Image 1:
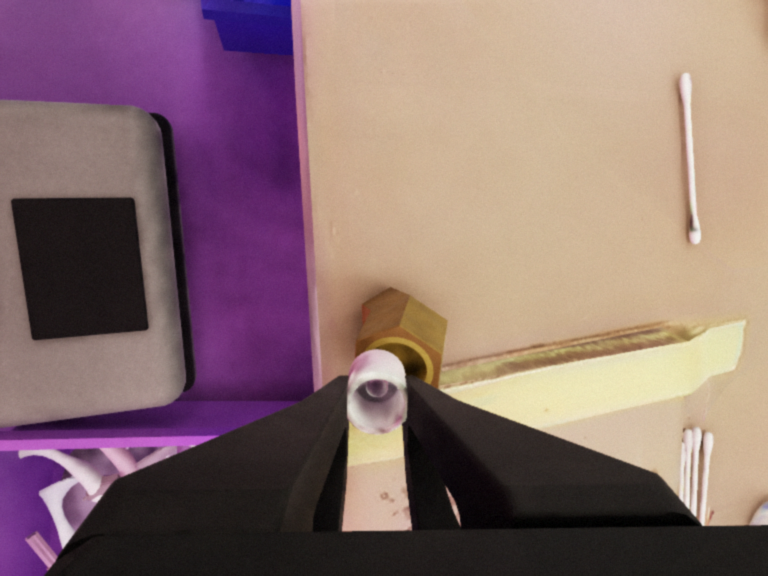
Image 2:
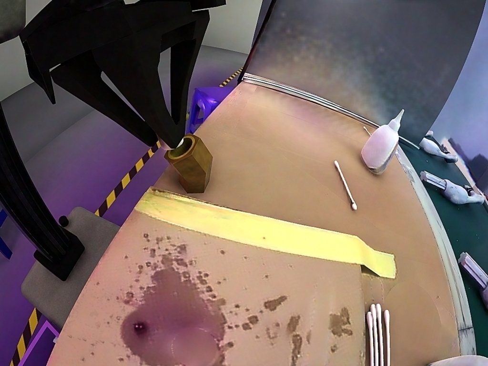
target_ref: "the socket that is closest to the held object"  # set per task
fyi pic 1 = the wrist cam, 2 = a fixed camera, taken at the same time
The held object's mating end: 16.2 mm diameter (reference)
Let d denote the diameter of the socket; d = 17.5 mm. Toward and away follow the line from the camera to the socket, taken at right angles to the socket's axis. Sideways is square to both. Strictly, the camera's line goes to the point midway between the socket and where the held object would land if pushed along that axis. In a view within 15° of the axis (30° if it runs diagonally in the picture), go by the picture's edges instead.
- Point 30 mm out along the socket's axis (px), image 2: (156, 113)
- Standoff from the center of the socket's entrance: 4 mm
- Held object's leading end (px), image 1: (376, 375)
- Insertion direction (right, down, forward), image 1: [0.20, -0.40, 0.89]
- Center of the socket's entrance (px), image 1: (396, 369)
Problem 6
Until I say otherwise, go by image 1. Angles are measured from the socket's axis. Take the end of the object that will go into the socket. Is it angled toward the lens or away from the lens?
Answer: Away from the lens
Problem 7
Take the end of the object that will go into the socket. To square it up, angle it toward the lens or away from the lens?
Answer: Toward the lens
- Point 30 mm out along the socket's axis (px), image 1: (373, 443)
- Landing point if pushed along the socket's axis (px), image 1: (380, 366)
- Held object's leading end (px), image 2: (172, 143)
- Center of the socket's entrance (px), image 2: (181, 147)
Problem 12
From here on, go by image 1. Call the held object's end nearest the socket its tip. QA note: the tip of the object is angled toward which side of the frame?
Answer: Left
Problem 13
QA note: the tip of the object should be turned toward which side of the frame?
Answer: Right
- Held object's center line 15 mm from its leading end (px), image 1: (377, 400)
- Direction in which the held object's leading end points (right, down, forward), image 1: [-0.02, -0.21, 0.98]
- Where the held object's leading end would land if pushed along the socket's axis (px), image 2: (175, 147)
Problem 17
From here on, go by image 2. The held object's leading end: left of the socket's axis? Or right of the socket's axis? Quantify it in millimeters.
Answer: Left, 3 mm
